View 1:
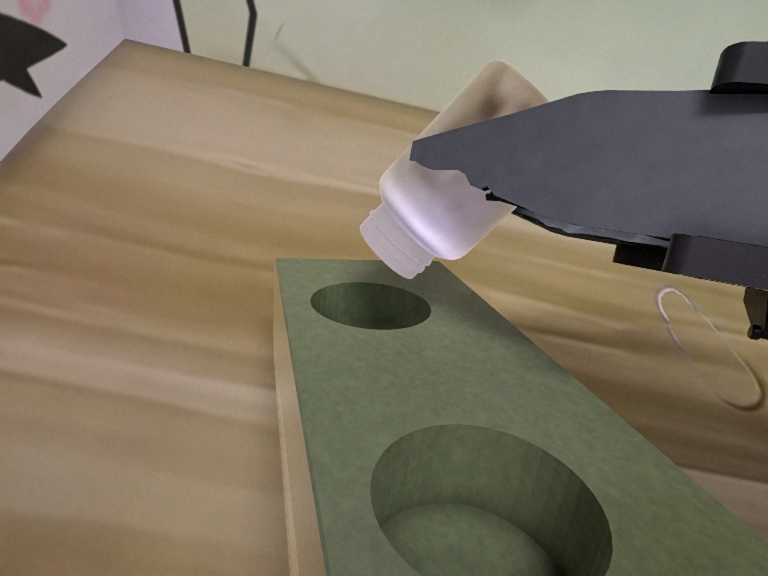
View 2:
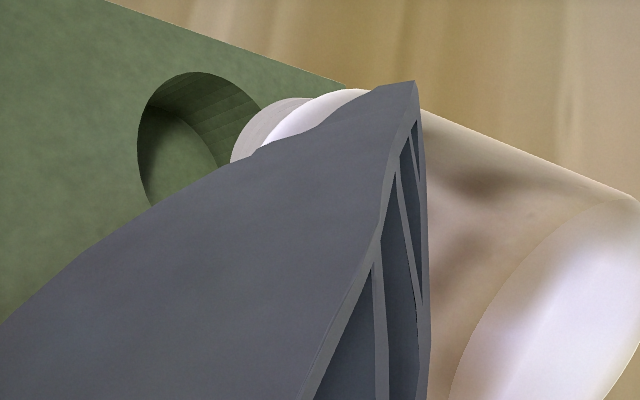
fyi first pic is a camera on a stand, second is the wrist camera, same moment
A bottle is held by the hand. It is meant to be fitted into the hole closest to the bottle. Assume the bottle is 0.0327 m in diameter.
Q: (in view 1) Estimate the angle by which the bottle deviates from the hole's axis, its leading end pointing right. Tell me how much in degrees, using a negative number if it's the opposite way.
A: -38

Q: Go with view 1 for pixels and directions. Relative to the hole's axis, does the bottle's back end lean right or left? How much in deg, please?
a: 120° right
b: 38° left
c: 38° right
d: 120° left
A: c

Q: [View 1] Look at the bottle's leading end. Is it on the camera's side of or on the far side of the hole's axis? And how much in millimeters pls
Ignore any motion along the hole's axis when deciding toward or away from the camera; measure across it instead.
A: 0 mm

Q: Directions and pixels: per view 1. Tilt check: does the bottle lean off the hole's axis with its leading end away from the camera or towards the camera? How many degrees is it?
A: Away, 3°
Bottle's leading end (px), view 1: (387, 251)
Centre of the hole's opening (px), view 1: (371, 303)
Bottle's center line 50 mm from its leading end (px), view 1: (517, 121)
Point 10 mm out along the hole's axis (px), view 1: (374, 272)
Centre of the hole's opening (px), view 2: (222, 167)
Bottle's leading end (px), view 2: (288, 161)
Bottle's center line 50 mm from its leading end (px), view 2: (523, 318)
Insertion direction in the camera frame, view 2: [-0.77, 0.21, 0.61]
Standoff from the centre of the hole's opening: 17 mm
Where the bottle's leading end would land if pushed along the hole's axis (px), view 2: (221, 183)
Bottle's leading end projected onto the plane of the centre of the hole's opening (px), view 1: (381, 303)
